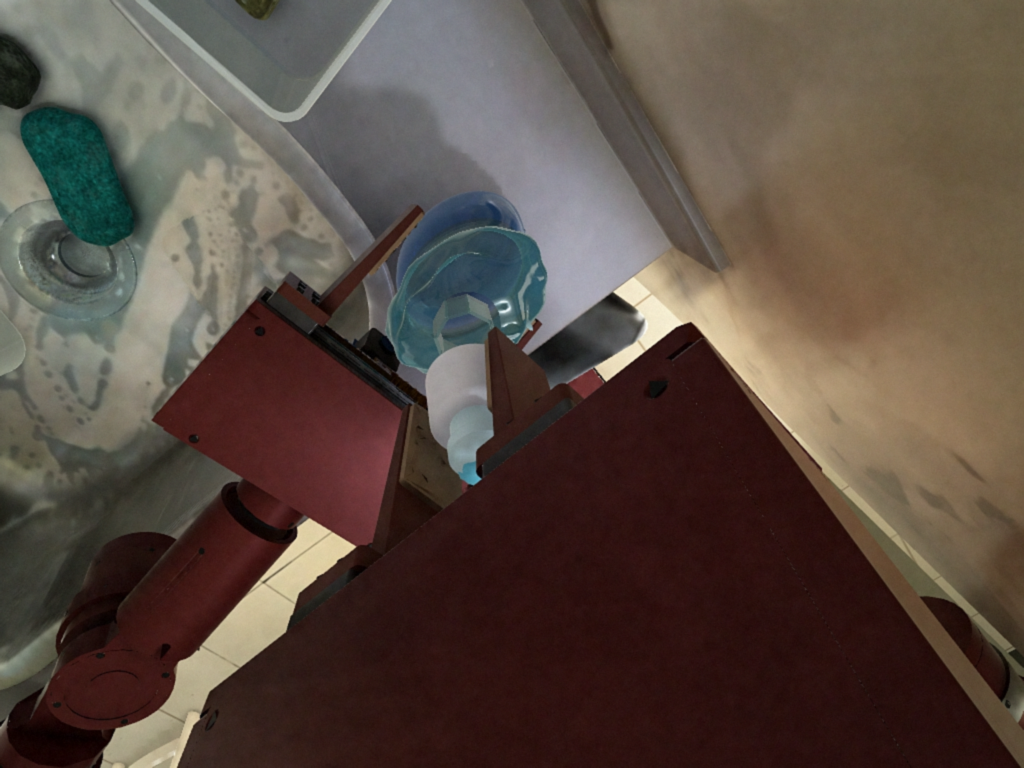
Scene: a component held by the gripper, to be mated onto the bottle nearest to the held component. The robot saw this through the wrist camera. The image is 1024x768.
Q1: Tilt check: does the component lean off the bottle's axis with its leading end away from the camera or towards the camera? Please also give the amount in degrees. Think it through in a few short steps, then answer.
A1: Leading end at (471, 381)
30 mm back along its center line: (482, 442)
If it were straight, that would be at (477, 426)
The difference has a component of 17.8 px away from the camera
At about 2.86 px/mm, that's 17.8 / 2.86 = 6.2 mm
Its tail end leans asin(6.2 / 30) = 12° that way, so its leading end points towards the camera
=> 12° towards
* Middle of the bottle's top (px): (466, 340)
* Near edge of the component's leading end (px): (466, 344)
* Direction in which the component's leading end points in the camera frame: [-0.17, -0.62, 0.77]
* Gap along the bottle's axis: 36.8 mm
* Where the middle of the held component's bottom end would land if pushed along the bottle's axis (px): (465, 340)
